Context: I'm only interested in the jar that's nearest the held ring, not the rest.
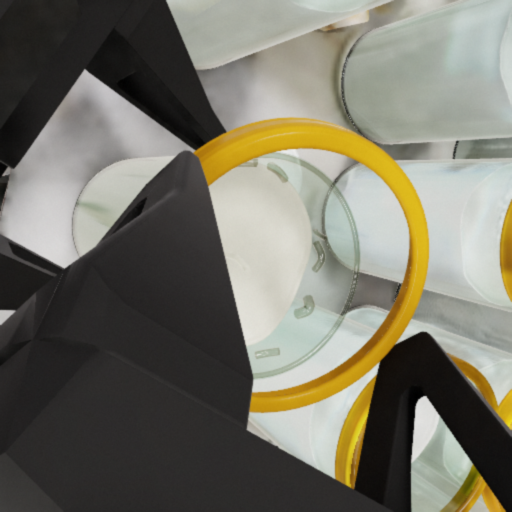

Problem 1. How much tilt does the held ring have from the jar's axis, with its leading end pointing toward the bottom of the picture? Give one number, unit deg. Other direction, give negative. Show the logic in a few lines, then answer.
Leading end at [281, 269]
10 mm back along its center line: [295, 285]
If it were straight, that would be at [302, 276]
The difference has a component of 10.9 px toward the bottom of the picture
At about 4.21 px/mm, that's 10.9 / 4.21 = 2.6 mm
Its tail end leans asin(2.6 / 10) = 15° that way, so its leading end points toward the top of the picture
Final answer: -15
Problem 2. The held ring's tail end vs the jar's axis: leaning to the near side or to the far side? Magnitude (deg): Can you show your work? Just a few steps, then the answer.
Leading end at [281, 269]
10 mm back along its center line: [295, 285]
If it were straight, that would be at [302, 276]
The difference has a component of 2.3 px to the near side
At about 3.57 px/mm, that's 2.3 / 3.57 = 0.6 mm
Its tail end leans asin(0.6 / 10) = 3° that way, so its leading end points to the far side
Final answer: Near side, 3 deg
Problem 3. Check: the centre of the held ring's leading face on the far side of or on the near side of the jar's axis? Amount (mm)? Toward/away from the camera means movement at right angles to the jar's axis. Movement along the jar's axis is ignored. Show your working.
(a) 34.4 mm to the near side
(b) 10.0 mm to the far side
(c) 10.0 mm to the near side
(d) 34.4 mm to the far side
Leading end at [281, 269], jar at [267, 268]
Gap along the axis ≈ 25.6 mm
Pushed straight on, it lands at [239, 255]
Its miss has a component of 29.8 px to the near side
Scale that way ≈ 2.99 px/mm
Offset = 29.8 / 2.99 = 10.0 mm
Final answer: c
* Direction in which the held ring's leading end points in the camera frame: [-0.29, -0.36, 0.89]
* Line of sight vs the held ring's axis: 30 deg
